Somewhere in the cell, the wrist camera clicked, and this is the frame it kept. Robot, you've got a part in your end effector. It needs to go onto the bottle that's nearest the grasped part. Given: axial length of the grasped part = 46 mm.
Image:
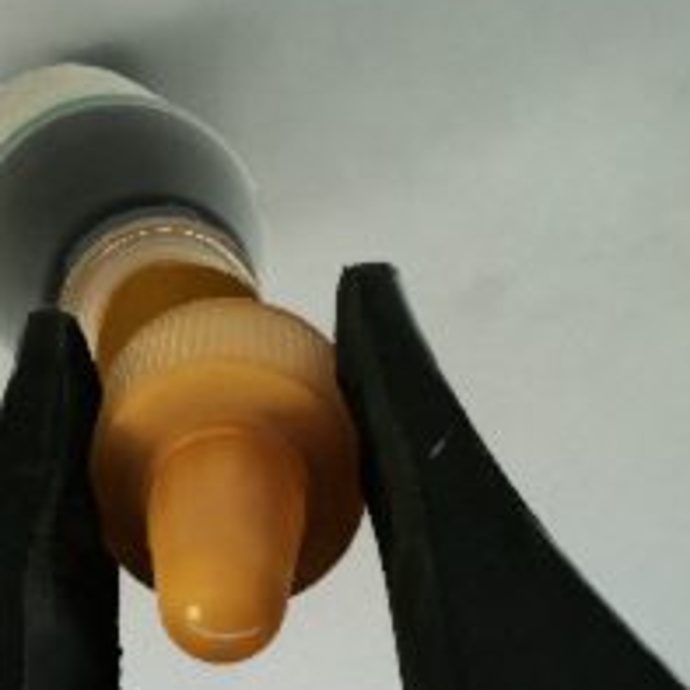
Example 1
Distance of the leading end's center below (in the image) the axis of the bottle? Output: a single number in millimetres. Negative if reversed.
-0.2
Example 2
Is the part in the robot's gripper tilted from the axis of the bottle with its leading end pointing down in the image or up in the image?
Up
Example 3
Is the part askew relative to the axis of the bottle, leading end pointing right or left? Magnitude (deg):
13.3° right
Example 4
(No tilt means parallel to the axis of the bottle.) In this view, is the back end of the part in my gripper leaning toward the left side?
Yes
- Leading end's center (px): (230, 421)
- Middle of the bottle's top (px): (186, 354)
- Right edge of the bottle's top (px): (275, 348)
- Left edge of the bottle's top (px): (94, 359)
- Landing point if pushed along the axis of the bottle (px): (183, 352)
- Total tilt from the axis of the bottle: 14.0°
